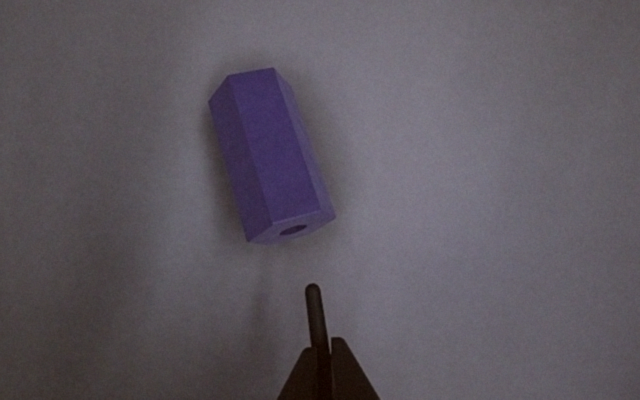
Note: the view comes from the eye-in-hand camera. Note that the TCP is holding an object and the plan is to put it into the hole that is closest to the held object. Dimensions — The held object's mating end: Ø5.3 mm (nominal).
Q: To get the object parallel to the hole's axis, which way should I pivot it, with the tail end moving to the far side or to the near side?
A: Near side
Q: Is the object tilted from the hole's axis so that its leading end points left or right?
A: Right
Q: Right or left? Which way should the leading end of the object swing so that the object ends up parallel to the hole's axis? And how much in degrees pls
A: 9° left
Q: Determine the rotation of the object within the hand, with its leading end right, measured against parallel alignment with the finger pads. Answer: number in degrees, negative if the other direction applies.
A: -6
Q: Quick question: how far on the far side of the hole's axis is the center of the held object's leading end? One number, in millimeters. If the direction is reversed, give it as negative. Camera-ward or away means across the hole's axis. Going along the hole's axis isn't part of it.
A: -7.6
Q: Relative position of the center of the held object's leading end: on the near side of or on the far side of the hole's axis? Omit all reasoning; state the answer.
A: Near side
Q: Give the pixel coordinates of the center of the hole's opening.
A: (293, 230)
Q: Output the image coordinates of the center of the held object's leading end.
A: (311, 283)
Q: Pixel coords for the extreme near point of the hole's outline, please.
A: (292, 226)
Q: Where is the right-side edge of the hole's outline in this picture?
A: (307, 225)
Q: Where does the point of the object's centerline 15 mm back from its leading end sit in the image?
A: (319, 339)
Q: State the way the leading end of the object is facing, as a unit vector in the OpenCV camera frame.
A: [-0.13, -0.99, -0.09]
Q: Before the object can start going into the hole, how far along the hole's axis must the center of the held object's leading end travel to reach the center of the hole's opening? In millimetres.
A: 16.7 mm
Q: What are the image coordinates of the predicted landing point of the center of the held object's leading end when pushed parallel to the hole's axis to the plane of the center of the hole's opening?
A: (292, 223)
